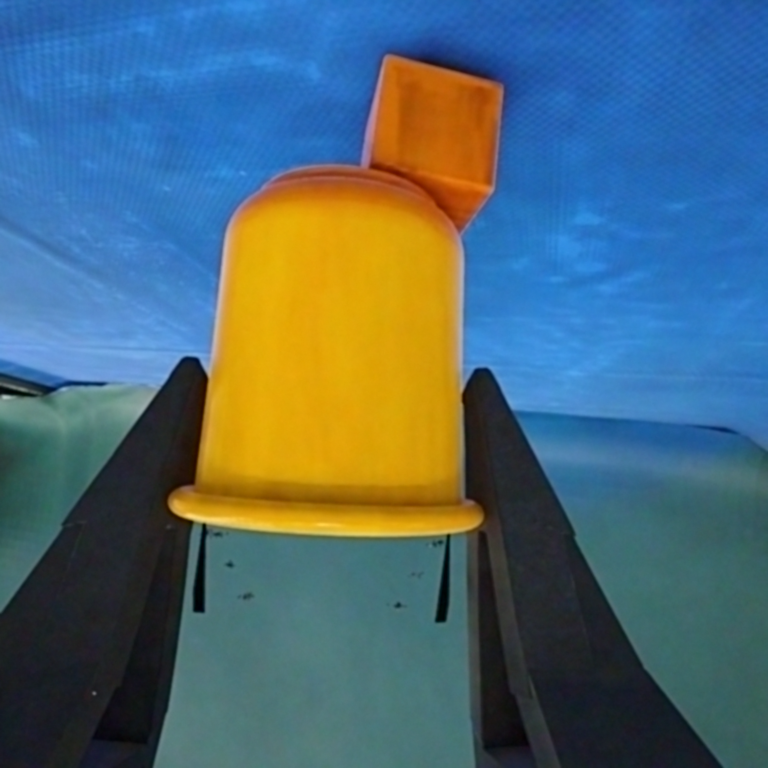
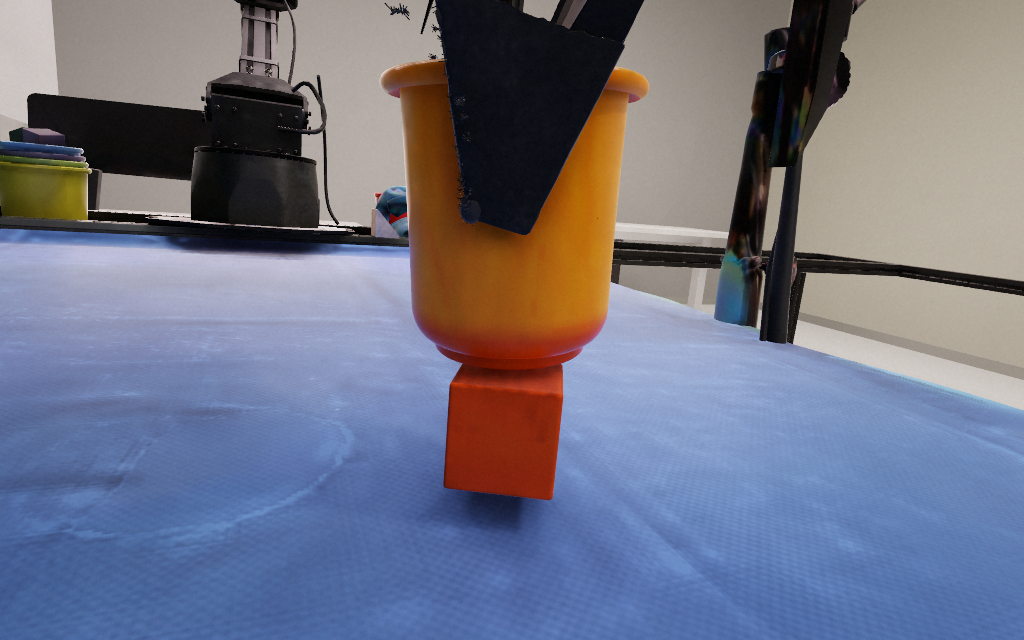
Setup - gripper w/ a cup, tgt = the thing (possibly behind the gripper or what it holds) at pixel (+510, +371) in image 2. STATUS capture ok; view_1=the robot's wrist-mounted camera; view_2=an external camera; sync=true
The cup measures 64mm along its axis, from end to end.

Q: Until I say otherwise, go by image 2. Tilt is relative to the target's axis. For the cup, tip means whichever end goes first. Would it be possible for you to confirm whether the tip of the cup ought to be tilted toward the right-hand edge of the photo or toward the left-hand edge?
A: It ought to be tilted toward the left-hand edge.
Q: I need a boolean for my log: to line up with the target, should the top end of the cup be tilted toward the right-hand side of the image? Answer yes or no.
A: yes
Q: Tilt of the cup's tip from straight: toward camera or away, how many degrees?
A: Away, 4°
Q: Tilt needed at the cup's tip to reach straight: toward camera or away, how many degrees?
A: Toward, 4°
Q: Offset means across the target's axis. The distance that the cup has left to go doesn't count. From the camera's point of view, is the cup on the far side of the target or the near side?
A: The far side
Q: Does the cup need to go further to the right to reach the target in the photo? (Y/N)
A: Y
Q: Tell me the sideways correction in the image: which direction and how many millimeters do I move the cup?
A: Right, 1.0 mm
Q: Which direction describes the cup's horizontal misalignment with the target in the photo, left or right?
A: Left
